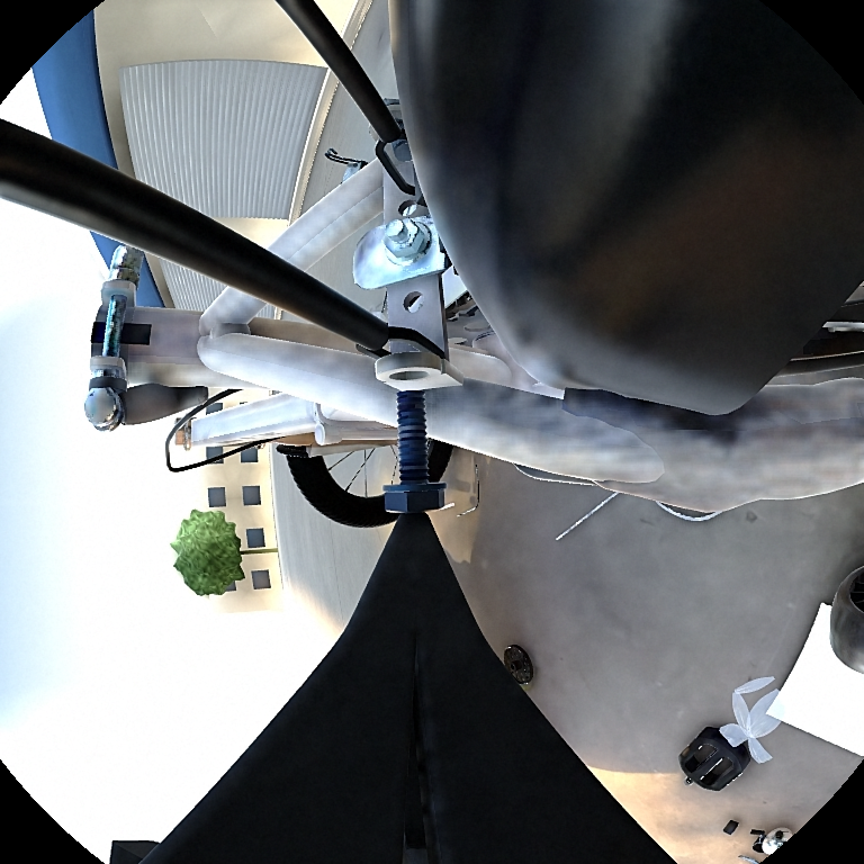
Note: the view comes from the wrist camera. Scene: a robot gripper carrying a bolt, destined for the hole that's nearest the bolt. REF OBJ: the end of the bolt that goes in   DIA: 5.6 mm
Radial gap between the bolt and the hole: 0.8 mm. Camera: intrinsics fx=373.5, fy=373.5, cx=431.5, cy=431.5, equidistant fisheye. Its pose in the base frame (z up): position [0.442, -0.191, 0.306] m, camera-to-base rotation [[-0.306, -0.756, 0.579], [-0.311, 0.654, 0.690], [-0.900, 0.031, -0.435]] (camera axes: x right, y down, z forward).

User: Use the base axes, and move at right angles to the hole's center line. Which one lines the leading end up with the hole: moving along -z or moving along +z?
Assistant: +z

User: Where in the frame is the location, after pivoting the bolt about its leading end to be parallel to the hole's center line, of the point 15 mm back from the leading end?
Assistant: (414, 472)

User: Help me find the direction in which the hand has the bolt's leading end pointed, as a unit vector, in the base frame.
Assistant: [0.83, -0.55, -0.04]

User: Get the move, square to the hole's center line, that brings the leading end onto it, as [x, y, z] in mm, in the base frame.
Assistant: [-1.7, -2.4, 1.4]

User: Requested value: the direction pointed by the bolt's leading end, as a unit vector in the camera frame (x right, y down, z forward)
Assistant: [-0.05, -0.99, 0.12]

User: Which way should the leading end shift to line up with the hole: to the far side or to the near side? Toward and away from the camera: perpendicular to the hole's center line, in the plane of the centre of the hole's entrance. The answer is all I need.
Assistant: near side

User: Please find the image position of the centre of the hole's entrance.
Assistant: (409, 375)

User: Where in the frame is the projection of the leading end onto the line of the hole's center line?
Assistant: (409, 390)

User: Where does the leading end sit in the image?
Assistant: (410, 393)

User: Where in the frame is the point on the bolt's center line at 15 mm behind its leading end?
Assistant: (414, 472)

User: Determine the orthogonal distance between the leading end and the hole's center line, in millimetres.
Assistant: 3.2 mm
